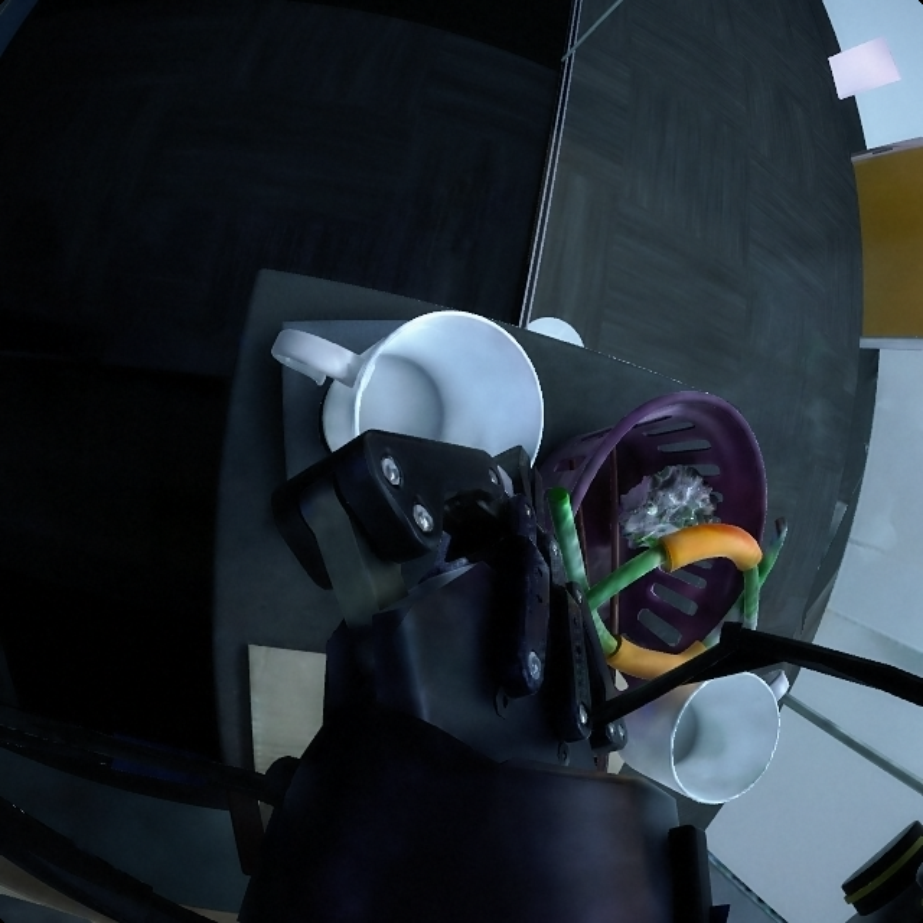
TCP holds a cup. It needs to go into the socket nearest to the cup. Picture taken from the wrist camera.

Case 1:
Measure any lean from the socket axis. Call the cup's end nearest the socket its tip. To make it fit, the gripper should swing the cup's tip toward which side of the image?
Right
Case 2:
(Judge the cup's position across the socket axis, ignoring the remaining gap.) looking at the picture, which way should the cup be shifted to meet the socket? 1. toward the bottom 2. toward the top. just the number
1
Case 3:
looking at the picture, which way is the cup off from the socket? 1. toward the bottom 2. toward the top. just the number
2
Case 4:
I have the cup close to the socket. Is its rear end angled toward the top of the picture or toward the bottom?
Top
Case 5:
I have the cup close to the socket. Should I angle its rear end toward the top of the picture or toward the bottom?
Bottom
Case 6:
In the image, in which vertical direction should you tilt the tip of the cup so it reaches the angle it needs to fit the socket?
Up
